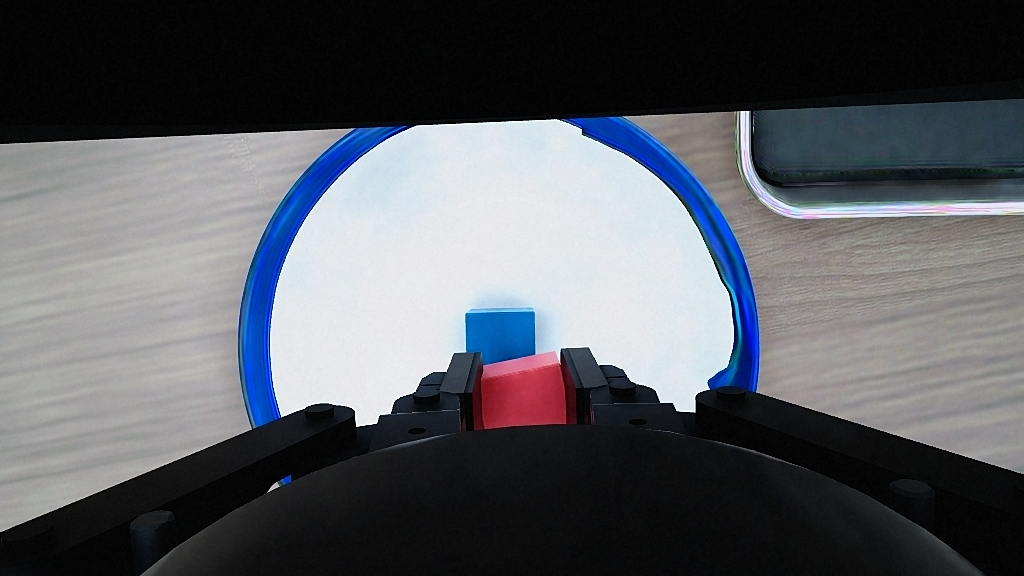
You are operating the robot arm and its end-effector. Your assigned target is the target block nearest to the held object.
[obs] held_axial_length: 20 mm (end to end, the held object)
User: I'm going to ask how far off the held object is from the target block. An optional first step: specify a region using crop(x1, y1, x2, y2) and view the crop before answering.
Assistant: crop(410, 240, 640, 470)
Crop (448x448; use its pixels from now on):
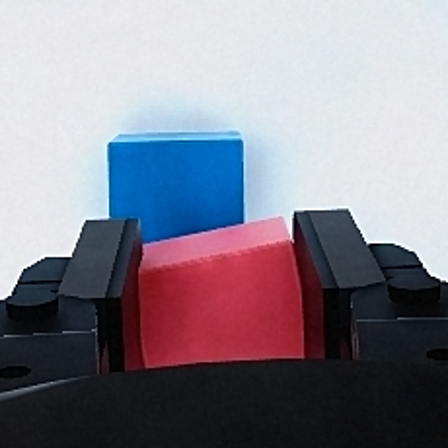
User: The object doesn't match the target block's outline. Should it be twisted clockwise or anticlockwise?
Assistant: clockwise
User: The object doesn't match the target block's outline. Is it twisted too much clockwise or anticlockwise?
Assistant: anticlockwise
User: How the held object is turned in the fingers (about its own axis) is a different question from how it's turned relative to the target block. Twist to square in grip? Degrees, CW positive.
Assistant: +9°
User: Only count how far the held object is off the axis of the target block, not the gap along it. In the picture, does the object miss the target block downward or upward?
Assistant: It misses downward in the picture.
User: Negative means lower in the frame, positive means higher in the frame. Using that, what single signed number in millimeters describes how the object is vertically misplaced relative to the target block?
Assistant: -10 mm
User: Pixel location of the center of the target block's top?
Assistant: [176, 208]
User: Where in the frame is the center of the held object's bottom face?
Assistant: [224, 302]
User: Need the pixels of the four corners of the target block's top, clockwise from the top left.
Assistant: [106, 141], [243, 138], [246, 275], [109, 278]
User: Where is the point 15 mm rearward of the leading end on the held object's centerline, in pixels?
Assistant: [224, 327]
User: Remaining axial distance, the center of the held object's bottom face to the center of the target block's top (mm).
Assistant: Hard to tell when looking along the axis: probably 13 to 34 mm. A look from the side would settle it.
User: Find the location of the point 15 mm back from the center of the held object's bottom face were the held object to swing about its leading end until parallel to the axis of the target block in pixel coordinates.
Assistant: [224, 325]
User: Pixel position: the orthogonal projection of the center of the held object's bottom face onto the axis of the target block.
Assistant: [171, 227]
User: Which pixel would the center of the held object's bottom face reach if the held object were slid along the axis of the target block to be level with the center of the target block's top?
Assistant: [223, 275]
